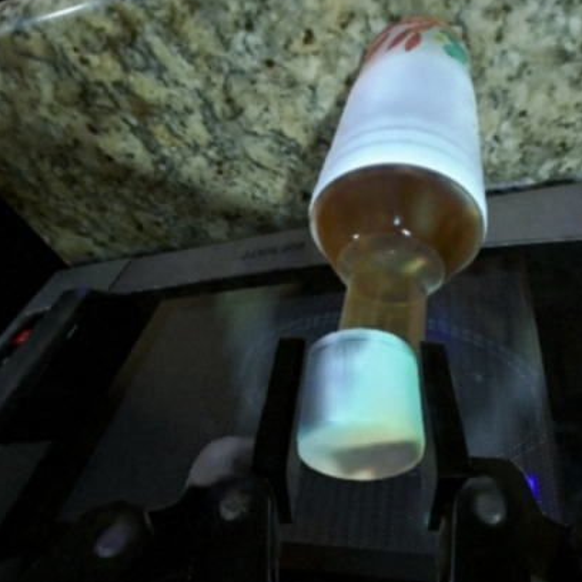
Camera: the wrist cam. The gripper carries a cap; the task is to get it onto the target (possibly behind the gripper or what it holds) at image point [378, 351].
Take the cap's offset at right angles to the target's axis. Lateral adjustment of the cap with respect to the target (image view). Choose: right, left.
Right
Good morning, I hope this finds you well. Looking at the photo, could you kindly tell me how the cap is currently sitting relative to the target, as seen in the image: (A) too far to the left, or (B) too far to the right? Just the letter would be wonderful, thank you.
A
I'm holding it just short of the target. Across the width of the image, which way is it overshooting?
To the left.
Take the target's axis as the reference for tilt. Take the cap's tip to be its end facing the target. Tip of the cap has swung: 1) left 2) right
1
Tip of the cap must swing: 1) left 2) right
2
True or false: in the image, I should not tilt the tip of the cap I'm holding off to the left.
True
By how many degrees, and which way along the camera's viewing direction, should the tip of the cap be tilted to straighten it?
4° toward the camera
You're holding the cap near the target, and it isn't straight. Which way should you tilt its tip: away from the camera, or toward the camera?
toward
